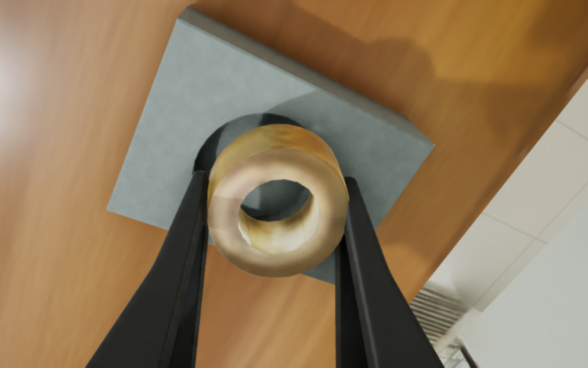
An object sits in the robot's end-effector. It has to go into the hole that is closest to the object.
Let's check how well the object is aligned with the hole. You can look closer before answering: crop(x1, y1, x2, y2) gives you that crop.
crop(100, 50, 360, 310)
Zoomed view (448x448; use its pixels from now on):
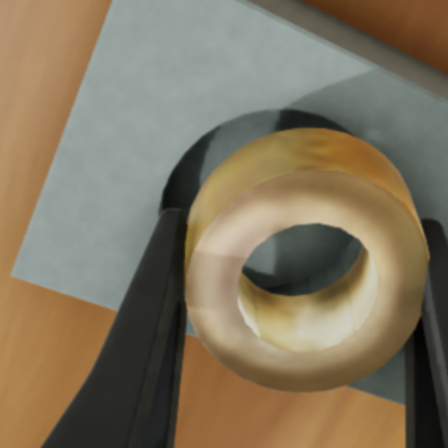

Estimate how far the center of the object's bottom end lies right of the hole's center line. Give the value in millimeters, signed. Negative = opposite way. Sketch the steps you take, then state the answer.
Leading end at [298, 239], hole at [270, 219]
Gap along the axis ≈ 13.9 mm
Pushed straight in, it lands at [293, 206]
Its miss has a component of 24.5 px right
Scale that way ≈ 4.82 px/mm
Offset = 24.5 / 4.82 = 5.1 mm
Answer: 5.1

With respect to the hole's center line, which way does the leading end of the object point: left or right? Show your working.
Leading end at [298, 239]
10 mm back along its center line: [298, 267]
If it were straight, that would be at [302, 267]
The difference has a component of 4.2 px left
At about 5.6 px/mm, that's 4.2 / 5.6 = 0.8 mm
Its back end leans asin(0.8 / 10) = 5° that way, so its leading end points right
Answer: right

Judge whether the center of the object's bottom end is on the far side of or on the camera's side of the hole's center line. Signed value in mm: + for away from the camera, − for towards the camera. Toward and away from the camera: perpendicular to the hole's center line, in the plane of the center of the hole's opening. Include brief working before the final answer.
Leading end at [298, 239], hole at [270, 219]
Gap along the axis ≈ 13.9 mm
Pushed straight in, it lands at [293, 206]
Its miss has a component of 9.9 px towards the camera
Scale that way ≈ 4.26 px/mm
Offset = 9.9 / 4.26 = 2.3 mm
Answer: -2.3

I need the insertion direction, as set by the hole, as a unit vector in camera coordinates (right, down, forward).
[-0.12, -0.48, 0.87]

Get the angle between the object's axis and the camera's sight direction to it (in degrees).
30

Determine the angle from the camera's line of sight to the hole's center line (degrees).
28

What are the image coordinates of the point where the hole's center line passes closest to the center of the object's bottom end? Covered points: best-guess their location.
[273, 253]

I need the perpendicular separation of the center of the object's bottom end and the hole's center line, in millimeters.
5.6
